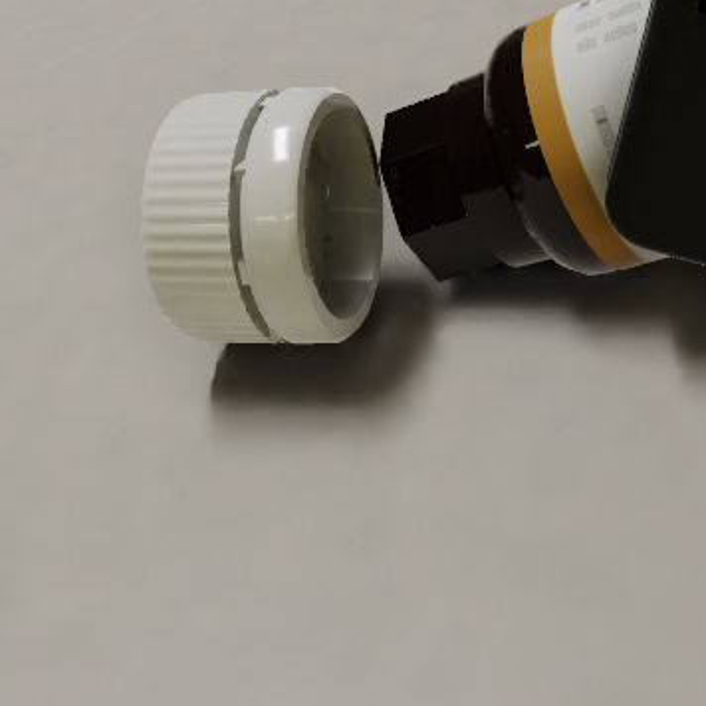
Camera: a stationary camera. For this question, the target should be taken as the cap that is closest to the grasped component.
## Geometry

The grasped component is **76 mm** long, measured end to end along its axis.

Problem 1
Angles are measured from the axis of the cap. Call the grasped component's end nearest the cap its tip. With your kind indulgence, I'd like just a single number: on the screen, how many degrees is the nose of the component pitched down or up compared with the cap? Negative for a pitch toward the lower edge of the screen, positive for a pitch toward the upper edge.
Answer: -15.2°
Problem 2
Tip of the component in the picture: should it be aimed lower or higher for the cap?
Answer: higher
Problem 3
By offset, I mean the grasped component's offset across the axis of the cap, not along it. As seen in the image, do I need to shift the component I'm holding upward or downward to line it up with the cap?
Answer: downward
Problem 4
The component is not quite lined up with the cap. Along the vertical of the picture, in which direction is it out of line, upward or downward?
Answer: Upward
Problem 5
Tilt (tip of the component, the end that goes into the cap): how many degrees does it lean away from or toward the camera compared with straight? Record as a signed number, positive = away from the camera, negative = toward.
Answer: 7.1°
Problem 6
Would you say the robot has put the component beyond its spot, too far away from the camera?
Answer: Yes
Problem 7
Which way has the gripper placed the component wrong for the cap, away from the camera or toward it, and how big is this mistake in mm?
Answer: Away from the camera, 13.0 mm.
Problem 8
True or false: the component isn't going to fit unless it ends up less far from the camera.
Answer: True
